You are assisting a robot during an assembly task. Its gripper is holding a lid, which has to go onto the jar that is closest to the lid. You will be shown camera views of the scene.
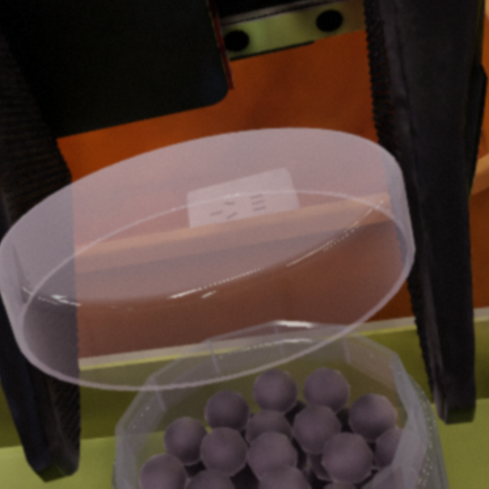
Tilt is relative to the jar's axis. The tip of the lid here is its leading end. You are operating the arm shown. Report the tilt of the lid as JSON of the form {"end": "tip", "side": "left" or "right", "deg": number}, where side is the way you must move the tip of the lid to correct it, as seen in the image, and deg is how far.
{"end": "tip", "side": "right", "deg": 2}

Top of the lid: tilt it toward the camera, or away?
Toward

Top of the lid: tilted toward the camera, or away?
Away

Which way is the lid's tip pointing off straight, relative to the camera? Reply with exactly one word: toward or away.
toward

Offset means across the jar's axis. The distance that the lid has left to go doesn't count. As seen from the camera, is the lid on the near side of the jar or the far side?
near

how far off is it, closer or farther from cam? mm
closer, 7 mm

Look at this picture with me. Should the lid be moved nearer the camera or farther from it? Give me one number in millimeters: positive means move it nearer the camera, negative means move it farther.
-7 mm
